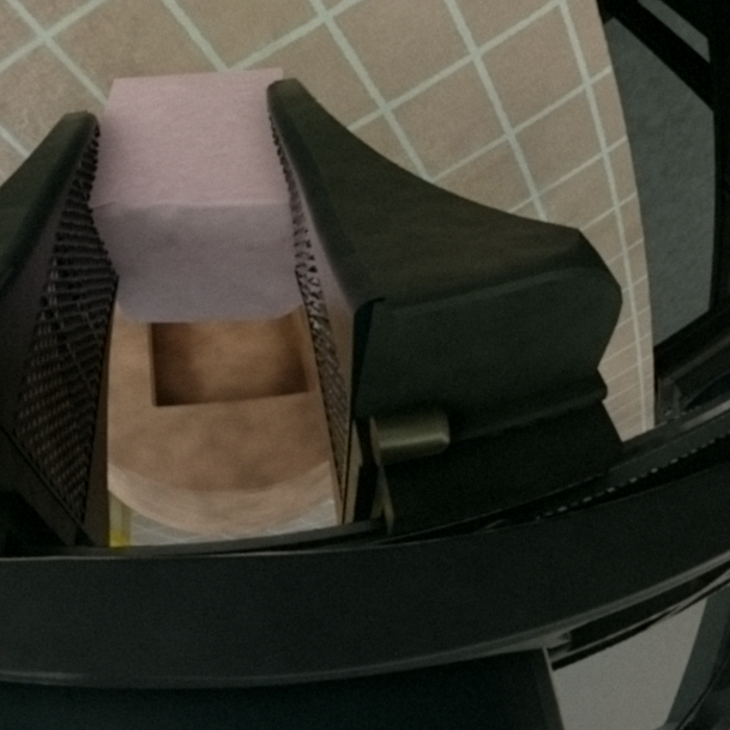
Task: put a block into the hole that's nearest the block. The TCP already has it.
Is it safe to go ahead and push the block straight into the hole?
No. Tilt the block's rear end 6 degrees right, pivoting on its leading end. Turn it 9 degrees counterclockwise, as seen from its rear end. Then slide it straight in.
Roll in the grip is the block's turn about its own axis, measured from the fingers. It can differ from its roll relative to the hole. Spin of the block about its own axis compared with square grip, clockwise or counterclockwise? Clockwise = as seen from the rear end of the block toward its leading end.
Clockwise
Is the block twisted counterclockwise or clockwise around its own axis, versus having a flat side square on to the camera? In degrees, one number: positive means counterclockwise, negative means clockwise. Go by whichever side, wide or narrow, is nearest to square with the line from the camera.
-14
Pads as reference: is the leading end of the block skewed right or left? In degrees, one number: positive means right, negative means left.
1
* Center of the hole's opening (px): (224, 332)
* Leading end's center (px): (218, 252)
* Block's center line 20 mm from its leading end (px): (202, 180)
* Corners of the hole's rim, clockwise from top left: (145, 278), (290, 263), (317, 390), (145, 408)
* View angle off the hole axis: 34 degrees
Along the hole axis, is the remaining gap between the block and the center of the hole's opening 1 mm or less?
No
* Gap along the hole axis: 29 mm
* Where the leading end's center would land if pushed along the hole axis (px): (223, 332)
